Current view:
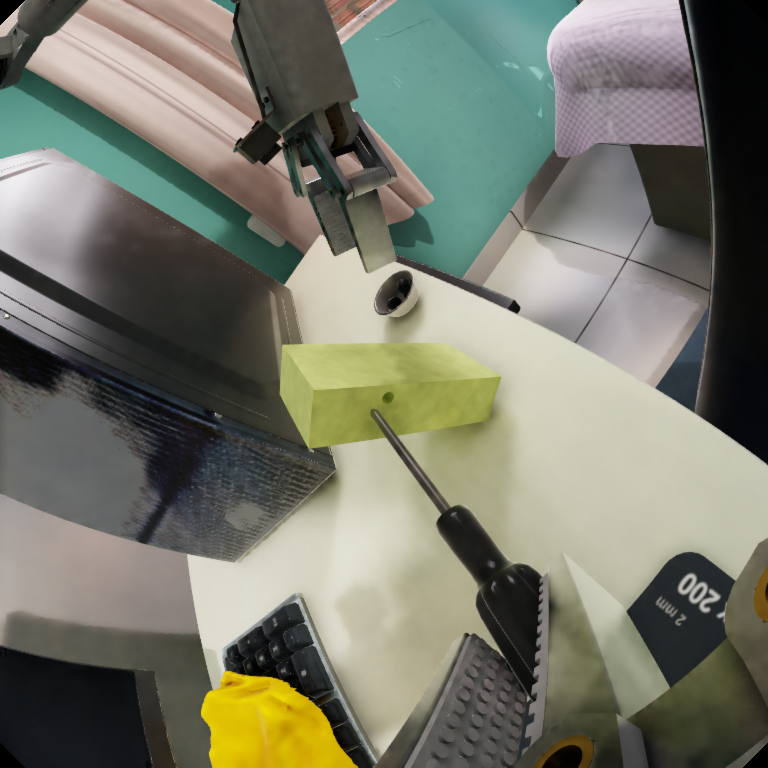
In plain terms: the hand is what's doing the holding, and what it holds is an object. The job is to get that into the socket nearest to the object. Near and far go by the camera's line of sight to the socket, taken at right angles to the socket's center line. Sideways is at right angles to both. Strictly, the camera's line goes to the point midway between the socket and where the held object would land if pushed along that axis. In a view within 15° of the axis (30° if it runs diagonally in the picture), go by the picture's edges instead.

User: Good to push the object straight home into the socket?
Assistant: Not yet. Tilt the object's back end 4 deg right, pivoting on its leading end. Move the object 8.2 mm right and 6.1 mm away from the camera. Then slide it straight in.
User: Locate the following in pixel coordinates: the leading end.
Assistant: [368, 405]
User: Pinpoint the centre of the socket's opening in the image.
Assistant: [388, 397]
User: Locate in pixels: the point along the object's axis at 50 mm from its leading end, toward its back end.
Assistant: [427, 485]
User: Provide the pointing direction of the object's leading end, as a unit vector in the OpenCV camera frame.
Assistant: [-0.41, -0.47, 0.78]
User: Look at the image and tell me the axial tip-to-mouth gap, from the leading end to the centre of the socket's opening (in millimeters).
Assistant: 1.9 mm
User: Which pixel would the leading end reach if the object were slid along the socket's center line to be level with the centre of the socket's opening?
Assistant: [366, 403]
